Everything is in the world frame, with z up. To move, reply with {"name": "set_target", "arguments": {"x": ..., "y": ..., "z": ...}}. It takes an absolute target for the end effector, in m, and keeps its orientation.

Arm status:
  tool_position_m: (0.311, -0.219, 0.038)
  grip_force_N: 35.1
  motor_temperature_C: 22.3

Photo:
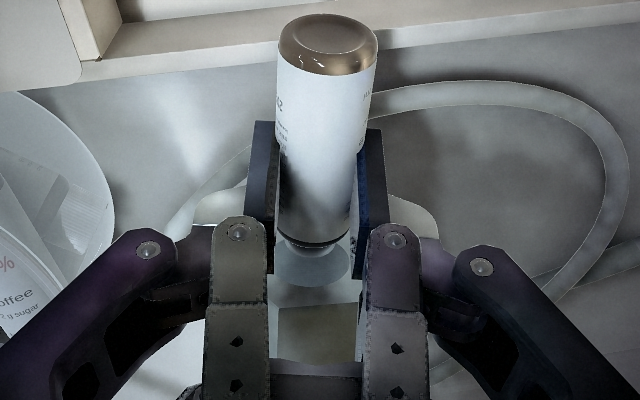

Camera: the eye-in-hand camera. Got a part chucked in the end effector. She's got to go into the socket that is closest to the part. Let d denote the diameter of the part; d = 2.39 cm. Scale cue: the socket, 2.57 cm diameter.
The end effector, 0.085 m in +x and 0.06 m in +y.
{"name": "set_target", "arguments": {"x": 0.396, "y": -0.159, "z": 0.038}}
